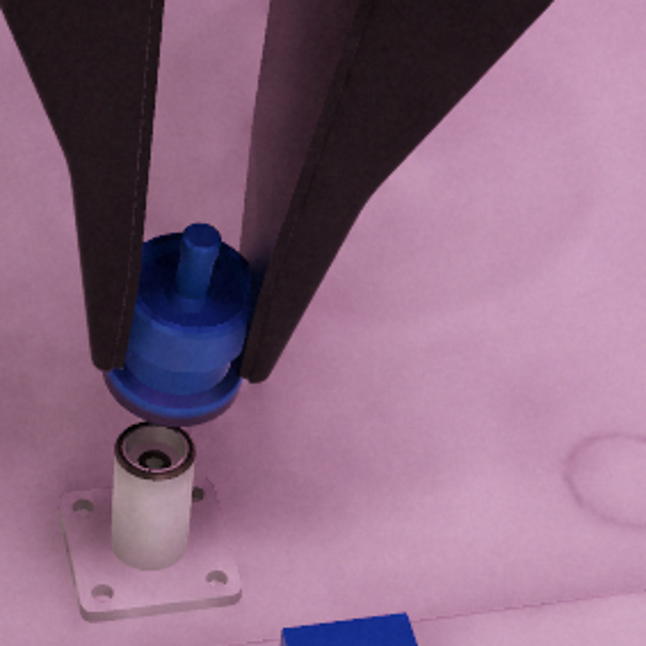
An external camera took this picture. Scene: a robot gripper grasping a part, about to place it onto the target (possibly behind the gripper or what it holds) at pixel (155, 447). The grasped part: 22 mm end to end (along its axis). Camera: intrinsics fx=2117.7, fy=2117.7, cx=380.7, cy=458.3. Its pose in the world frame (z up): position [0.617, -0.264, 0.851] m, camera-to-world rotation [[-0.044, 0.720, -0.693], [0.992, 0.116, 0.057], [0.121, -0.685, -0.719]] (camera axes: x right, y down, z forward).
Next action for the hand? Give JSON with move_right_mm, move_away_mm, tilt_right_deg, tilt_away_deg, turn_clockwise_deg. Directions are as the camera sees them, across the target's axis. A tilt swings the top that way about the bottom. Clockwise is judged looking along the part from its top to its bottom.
{"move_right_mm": -1.2, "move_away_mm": -4.3, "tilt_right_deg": -5, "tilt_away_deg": 9, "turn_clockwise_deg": 0}
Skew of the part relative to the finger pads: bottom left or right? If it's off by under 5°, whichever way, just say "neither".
neither
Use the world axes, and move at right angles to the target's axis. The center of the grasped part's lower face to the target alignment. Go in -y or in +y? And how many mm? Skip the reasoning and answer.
-y, 0.9 mm
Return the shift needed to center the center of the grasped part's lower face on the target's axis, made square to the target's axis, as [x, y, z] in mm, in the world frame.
[4.4, -0.9, 0.0]
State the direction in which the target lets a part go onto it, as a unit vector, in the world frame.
[0.00, 0.00, -1.00]
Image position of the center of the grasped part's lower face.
[171, 373]
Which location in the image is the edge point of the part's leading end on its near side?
[167, 430]
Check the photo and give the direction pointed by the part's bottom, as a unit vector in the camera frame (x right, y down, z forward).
[-0.21, 0.56, 0.80]
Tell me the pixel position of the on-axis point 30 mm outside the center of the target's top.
[169, 226]
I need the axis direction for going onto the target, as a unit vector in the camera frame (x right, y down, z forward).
[-0.12, 0.68, 0.72]
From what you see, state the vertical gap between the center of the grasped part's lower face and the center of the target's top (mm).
6.7 mm
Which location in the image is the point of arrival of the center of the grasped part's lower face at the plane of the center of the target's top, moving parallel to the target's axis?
[168, 418]
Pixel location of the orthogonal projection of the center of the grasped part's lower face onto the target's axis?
[158, 401]
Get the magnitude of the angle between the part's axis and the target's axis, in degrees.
10.2°
